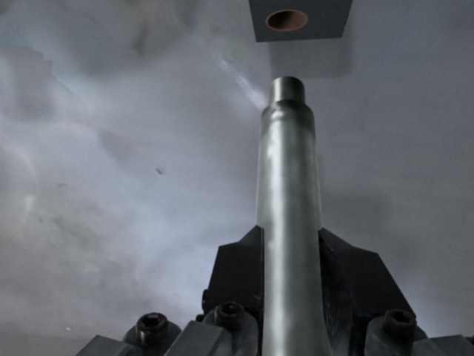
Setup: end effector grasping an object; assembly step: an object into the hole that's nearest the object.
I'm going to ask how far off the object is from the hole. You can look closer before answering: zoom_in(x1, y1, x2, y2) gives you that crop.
zoom_in(150, 0, 410, 260)
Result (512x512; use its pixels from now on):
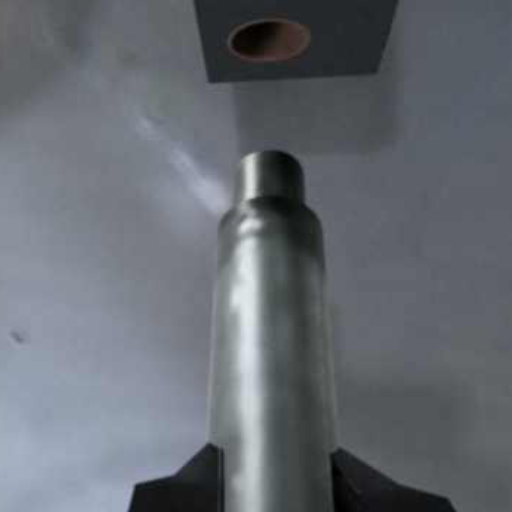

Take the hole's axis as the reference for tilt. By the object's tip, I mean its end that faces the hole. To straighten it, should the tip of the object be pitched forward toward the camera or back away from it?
The tip should be pitched forward toward the camera.

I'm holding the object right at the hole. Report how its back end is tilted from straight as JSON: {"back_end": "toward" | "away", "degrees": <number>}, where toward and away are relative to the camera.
{"back_end": "toward", "degrees": 31}

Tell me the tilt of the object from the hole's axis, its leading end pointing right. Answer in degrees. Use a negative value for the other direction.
0

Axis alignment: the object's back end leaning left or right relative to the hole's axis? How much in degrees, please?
0°

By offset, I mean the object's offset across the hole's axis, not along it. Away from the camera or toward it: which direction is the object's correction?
Toward the camera.

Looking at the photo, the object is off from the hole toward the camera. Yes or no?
No

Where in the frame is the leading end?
(268, 178)

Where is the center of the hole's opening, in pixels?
(268, 41)

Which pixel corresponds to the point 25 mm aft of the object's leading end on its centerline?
(269, 256)

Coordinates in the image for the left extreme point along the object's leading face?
(232, 180)

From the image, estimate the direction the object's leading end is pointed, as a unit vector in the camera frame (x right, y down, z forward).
[0.07, -0.80, 0.60]

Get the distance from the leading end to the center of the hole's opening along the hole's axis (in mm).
32.8

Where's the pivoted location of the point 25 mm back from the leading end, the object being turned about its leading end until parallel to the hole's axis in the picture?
(268, 284)

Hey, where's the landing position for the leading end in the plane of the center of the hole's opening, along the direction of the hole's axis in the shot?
(267, 44)
